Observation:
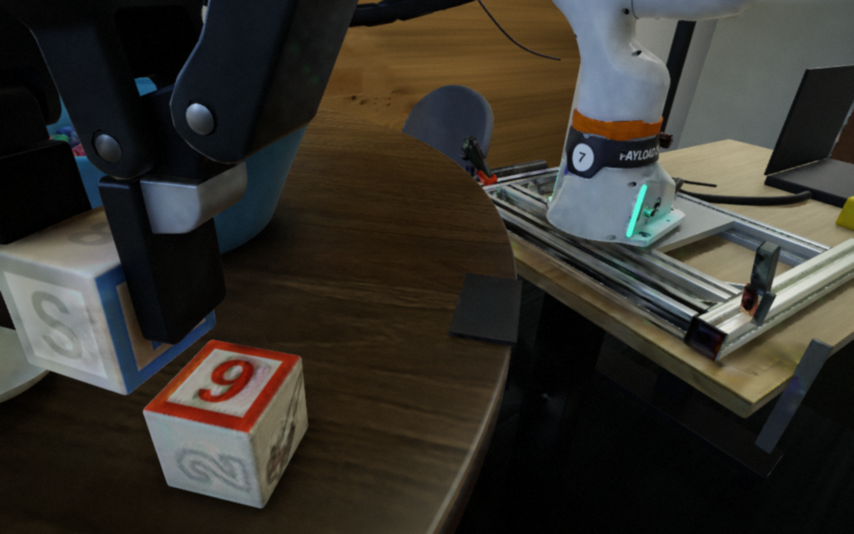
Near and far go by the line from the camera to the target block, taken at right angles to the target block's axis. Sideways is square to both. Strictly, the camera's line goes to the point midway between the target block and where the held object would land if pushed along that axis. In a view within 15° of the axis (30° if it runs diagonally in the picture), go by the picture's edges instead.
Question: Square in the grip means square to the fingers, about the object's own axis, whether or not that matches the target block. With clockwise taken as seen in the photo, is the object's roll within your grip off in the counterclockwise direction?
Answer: No

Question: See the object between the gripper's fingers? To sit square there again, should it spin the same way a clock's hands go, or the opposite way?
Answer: It should spin the opposite way to a clock's hands, by 6°.

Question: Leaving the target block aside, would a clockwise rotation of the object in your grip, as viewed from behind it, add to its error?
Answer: Yes

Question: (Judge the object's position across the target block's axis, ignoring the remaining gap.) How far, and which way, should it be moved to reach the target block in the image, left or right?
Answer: 19 mm right

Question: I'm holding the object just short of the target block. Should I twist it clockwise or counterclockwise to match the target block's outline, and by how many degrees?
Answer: Counterclockwise, 6 degrees.

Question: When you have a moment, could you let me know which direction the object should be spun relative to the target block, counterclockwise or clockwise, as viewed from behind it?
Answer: Counterclockwise
